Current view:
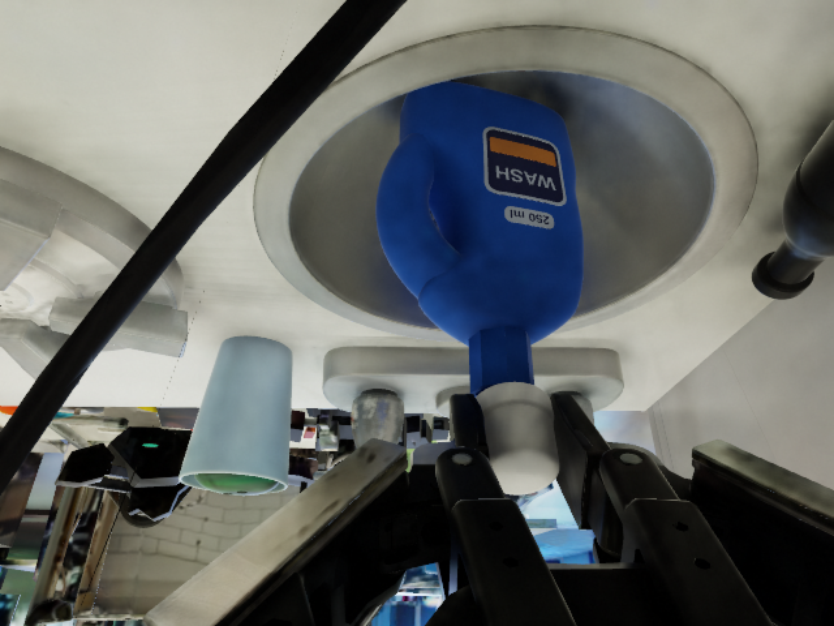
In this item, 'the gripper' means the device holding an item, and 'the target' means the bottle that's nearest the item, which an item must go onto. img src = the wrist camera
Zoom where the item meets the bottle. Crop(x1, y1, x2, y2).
crop(430, 350, 580, 500)
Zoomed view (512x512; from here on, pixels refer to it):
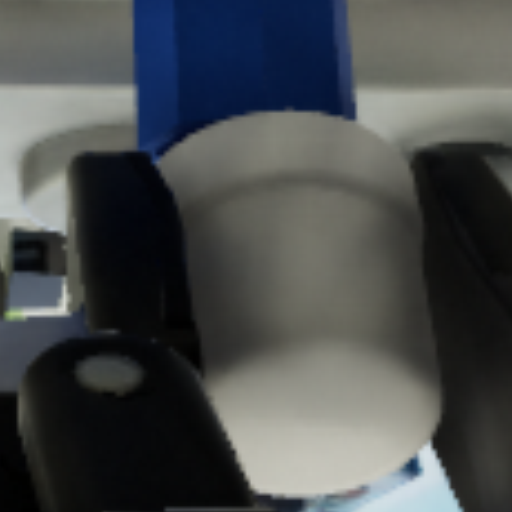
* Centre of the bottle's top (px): [248, 153]
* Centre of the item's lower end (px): [274, 209]
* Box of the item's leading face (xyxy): [132, 107, 416, 302]
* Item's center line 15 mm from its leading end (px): [297, 343]
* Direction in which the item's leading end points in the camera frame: [0.01, -0.61, 0.79]
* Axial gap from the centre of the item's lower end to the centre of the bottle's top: 0.53 cm
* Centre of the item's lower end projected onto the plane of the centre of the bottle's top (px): [270, 153]
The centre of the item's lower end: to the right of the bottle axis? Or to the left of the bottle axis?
Right
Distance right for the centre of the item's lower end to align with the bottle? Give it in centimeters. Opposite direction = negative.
-0.20
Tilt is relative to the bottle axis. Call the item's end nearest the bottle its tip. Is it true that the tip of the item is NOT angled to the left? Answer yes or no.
no
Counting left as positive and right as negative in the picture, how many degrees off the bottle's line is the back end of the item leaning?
-4°
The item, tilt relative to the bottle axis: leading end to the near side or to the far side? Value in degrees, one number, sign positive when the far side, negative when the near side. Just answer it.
+24
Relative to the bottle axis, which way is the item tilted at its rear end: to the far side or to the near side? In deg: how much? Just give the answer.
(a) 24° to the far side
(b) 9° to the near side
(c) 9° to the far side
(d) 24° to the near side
d
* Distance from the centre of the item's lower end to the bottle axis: 0.20 cm
